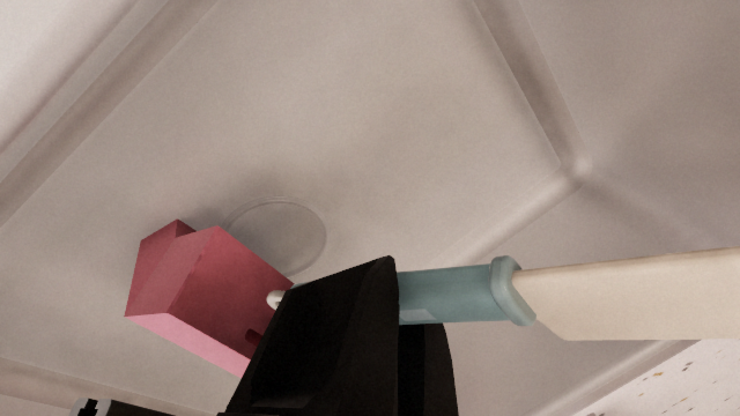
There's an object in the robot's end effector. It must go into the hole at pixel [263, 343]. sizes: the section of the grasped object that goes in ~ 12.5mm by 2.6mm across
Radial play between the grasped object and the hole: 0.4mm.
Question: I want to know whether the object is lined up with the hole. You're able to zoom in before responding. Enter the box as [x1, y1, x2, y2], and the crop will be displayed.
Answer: [160, 180, 350, 370]
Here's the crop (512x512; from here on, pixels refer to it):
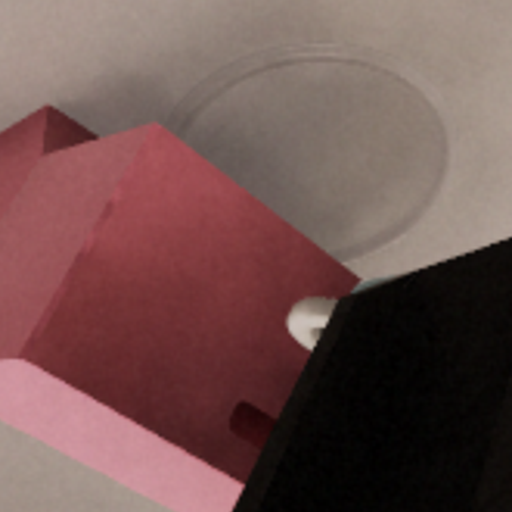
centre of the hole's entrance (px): (277, 440)
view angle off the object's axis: 38.5 degrees
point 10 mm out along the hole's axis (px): (340, 440)
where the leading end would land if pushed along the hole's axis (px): (282, 339)
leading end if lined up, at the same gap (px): (303, 440)
